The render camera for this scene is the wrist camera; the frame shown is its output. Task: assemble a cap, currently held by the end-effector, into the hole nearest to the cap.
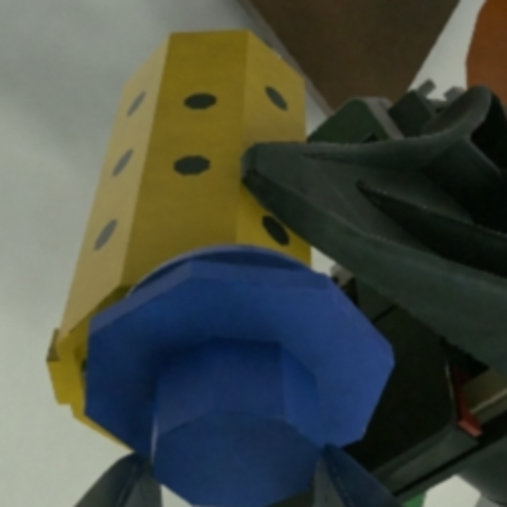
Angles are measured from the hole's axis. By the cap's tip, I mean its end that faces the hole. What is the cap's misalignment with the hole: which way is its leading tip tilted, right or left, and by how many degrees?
Left, 4 degrees
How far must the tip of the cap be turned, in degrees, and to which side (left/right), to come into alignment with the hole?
4 degrees, right
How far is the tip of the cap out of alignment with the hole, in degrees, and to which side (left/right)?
4 degrees, left
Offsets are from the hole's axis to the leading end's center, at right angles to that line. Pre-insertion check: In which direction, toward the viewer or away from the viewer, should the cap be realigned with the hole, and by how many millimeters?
Away from the viewer, 18 mm
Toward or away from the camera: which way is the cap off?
Toward the camera
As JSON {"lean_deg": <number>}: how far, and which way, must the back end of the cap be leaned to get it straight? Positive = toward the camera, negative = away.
{"lean_deg": 5}
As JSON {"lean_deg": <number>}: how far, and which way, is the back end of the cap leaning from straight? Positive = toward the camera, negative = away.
{"lean_deg": -5}
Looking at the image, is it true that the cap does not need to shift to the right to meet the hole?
Yes
